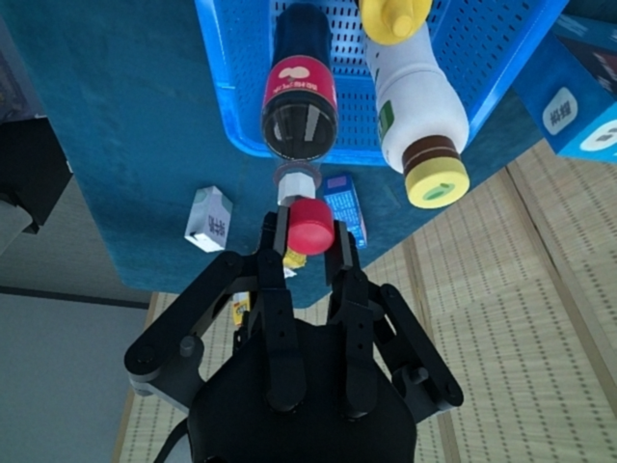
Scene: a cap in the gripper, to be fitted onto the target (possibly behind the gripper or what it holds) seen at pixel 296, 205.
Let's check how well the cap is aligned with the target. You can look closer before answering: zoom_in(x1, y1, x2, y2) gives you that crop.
zoom_in(250, 190, 350, 290)
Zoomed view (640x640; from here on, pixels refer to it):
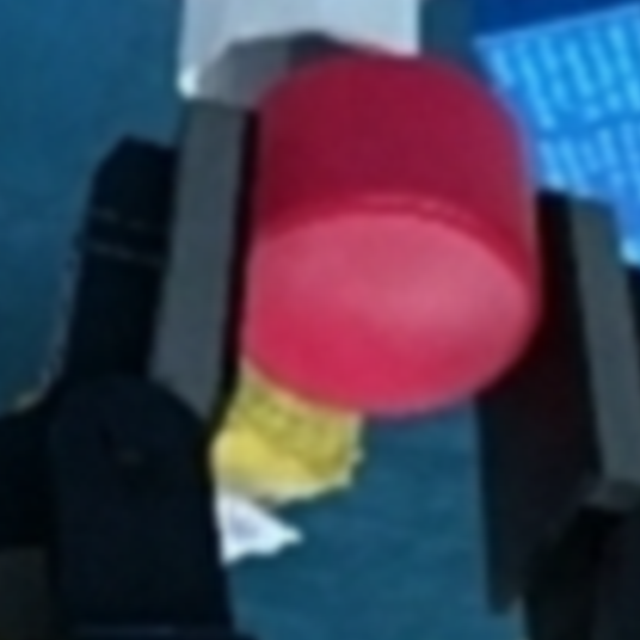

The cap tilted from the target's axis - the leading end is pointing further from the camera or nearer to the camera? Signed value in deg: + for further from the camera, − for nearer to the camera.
14

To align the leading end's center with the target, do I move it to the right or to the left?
left

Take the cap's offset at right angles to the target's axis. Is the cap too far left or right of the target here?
right

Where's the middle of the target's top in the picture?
[298, 95]

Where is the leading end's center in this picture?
[379, 171]

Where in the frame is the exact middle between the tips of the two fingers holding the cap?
[371, 257]

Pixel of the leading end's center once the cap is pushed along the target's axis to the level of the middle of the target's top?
[380, 92]
